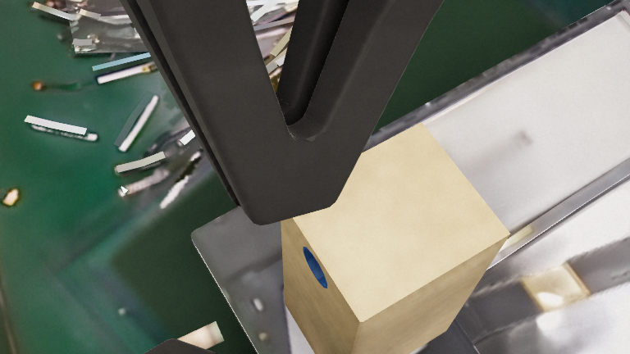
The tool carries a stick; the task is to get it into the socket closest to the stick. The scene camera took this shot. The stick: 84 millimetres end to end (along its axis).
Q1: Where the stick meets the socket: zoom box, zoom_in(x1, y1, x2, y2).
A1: zoom_in(180, 134, 400, 354)
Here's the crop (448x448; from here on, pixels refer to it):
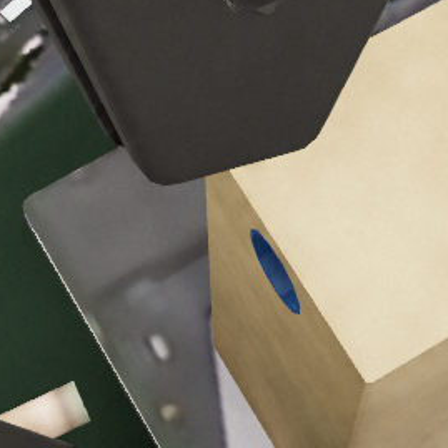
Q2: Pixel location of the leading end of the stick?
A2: x=81, y=400
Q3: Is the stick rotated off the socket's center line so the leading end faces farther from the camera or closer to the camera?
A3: Closer
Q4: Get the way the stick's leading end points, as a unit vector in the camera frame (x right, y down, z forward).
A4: [0.90, -0.39, 0.18]
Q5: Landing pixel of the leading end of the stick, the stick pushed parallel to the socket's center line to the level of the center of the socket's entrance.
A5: x=280, y=288
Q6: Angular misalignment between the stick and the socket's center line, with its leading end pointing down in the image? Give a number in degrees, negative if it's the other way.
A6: 4.4
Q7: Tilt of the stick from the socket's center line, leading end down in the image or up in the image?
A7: Down
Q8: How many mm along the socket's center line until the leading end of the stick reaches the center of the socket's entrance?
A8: 25.9 mm
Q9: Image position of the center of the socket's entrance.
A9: x=274, y=271
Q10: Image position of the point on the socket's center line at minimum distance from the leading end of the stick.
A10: x=74, y=384
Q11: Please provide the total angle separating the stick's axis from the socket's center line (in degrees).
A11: 6.0 degrees
